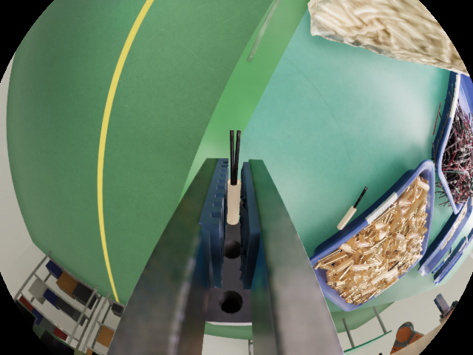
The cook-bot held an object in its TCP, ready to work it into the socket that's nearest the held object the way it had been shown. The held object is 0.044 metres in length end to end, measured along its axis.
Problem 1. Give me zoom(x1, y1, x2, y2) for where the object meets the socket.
zoom(180, 180, 310, 310)
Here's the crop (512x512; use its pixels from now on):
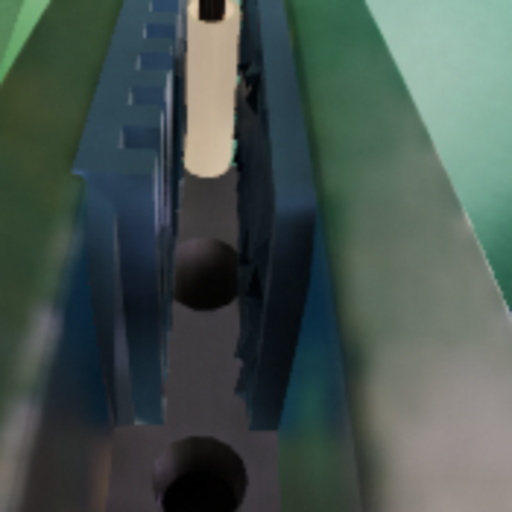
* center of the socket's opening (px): (204, 273)
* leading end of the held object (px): (206, 166)
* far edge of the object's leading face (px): (207, 149)
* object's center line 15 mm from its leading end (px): (209, 70)
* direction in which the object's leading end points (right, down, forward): [-0.03, 0.84, 0.54]
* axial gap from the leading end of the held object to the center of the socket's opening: 20.1 mm
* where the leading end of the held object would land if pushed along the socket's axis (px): (205, 246)
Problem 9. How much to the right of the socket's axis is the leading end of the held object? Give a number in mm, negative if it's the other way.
0.0
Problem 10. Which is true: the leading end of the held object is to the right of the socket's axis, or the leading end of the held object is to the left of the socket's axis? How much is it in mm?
0.0 mm
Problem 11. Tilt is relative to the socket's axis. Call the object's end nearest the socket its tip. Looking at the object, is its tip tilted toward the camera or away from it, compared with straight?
toward
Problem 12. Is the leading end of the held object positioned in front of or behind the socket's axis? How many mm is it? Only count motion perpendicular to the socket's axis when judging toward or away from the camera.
4.4 mm behind
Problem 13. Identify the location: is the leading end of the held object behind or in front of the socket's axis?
behind
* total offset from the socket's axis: 4.4 mm
